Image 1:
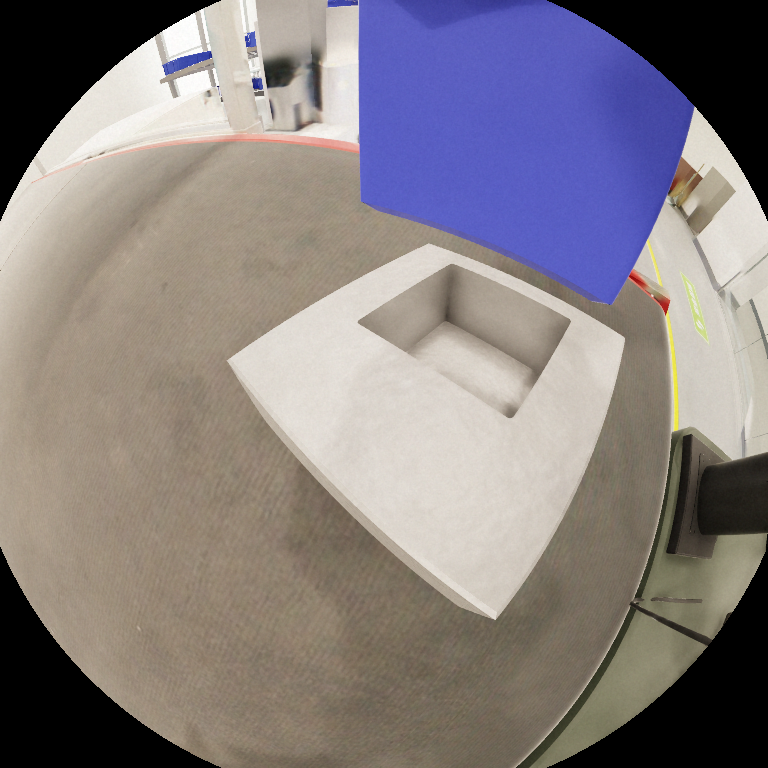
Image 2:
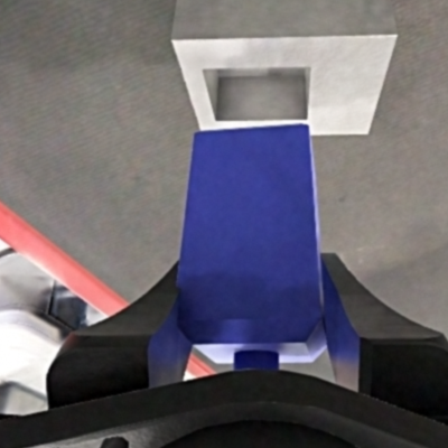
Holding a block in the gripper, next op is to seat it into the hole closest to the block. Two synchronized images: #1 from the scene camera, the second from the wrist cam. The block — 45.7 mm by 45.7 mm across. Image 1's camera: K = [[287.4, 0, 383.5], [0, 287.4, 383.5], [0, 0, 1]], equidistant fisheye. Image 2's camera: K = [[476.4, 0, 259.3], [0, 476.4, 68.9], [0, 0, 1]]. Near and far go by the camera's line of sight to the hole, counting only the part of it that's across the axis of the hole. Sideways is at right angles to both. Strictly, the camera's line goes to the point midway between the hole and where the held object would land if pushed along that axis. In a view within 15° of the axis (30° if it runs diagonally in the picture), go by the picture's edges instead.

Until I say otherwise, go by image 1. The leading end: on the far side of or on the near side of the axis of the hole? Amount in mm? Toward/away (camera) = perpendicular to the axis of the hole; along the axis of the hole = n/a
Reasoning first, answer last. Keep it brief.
Image 1: leading end at (512, 216), hole at (475, 318)
Image 2: leading end at (259, 153), hole at (258, 96)
Let g be the gap along the axis, d the offset away from image 1's camera, and s the offset to the right in image 1
s ≈ 4.2 mm
In image 1 it looks 23.9 mm out along the axis: 0.81 g + 0.59 d - 0.02 s = 23.9
In image 2 it looks 0.3 mm across the axis (right is positive): -0.91 d - 0.42 s = 0.3
Solving: g = 31.3 mm, d = -2.3 mm
Answer: 2.3 mm to the near side
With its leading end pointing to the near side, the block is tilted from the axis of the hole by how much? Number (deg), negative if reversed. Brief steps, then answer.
If it were straight, the block would be seen about 75° from end-on
It's seen about 73° from end-on
Its back end leans 75 - 73 = 2° to the near side, so its leading end points to the far side
Answer: -2
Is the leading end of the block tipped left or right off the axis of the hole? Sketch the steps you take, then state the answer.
Leading end at (512, 216)
20 mm back along its center line: (532, 130)
If it were straight, that would be at (523, 128)
The difference has a component of 8.4 px right
At about 5.24 px/mm, that's 8.4 / 5.24 = 1.6 mm
Its back end leans asin(1.6 / 20) = 5° that way, so its leading end points left
Answer: left
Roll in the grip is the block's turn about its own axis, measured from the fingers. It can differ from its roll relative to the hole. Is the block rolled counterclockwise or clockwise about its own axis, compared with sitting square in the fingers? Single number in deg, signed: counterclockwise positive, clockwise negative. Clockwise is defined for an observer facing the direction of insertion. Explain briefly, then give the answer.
Across its leading end, its midline runs from (424, 188) to (607, 263)
Square in the fingers, that would run from (430, 187) to (606, 268)
So it's rolled about 7° counterclockwise
Answer: 7
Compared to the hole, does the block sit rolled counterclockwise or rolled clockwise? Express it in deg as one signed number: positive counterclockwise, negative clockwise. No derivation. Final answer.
6
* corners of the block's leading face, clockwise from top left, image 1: (362, 210), (462, 178), (607, 237), (603, 314)
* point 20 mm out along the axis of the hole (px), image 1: (487, 254)
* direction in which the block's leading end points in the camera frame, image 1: [-0.01, 0.58, 0.82]
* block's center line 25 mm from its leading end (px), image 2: (258, 208)
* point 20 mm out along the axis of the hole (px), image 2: (258, 134)
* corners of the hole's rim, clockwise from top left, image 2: (201, 69), (311, 66), (307, 119), (215, 121)
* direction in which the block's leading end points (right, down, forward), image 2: [0.01, -0.77, 0.64]
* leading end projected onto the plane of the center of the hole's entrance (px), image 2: (259, 91)
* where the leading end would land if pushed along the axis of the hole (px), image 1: (488, 326)
